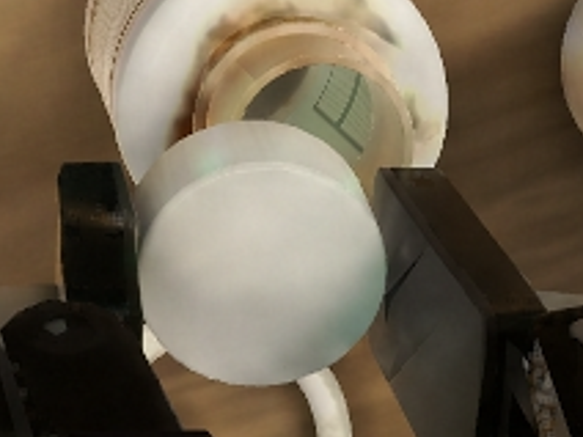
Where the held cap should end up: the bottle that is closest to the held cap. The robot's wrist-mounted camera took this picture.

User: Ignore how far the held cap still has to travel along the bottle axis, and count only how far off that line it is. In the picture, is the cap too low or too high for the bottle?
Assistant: It's too low in the picture.

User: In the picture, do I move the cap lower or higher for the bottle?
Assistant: Move it higher in the picture.

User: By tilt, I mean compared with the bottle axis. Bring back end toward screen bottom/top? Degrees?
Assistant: Toward screen top, 10°

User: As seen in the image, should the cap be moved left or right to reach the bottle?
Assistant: Right

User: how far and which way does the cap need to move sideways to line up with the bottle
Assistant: 9 mm right
